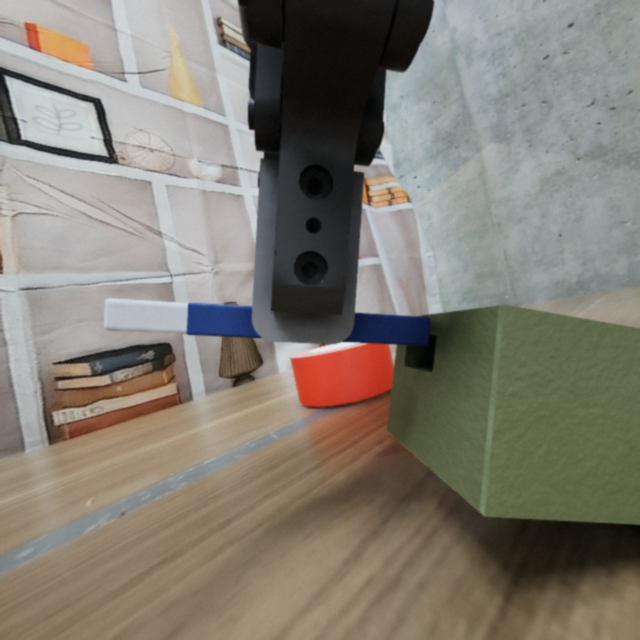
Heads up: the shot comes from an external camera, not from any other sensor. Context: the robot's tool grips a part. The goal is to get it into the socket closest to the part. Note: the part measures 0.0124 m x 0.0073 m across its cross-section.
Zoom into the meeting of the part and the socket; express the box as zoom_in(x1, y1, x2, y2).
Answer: zoom_in(330, 260, 470, 400)
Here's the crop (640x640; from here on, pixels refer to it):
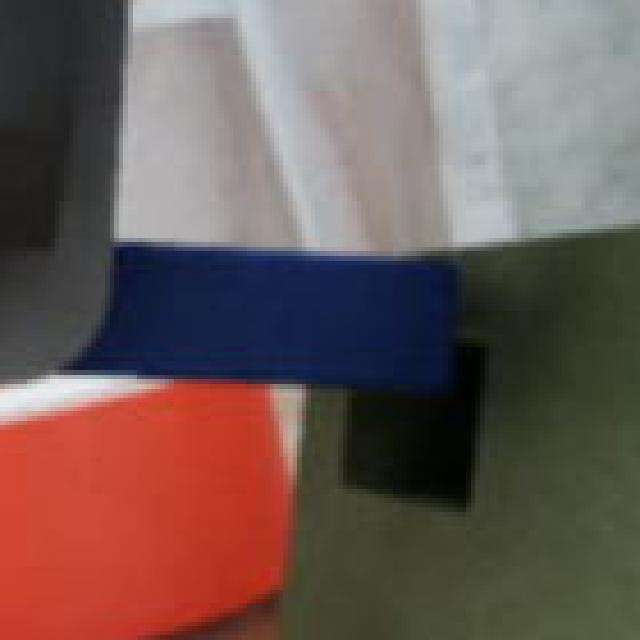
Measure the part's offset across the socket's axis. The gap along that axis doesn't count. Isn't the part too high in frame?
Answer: Yes
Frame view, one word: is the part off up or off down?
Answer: up
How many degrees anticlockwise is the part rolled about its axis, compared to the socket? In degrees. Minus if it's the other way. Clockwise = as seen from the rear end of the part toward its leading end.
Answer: -5.2
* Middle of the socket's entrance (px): [407, 411]
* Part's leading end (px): [404, 320]
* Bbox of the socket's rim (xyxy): [339, 322, 489, 516]
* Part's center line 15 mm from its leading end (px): [162, 306]
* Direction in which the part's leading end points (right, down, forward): [0.99, 0.06, 0.15]
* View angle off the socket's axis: 61.9°
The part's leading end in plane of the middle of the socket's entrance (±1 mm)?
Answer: Yes
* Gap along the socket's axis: 0.8 mm
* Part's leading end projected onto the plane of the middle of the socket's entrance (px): [417, 322]
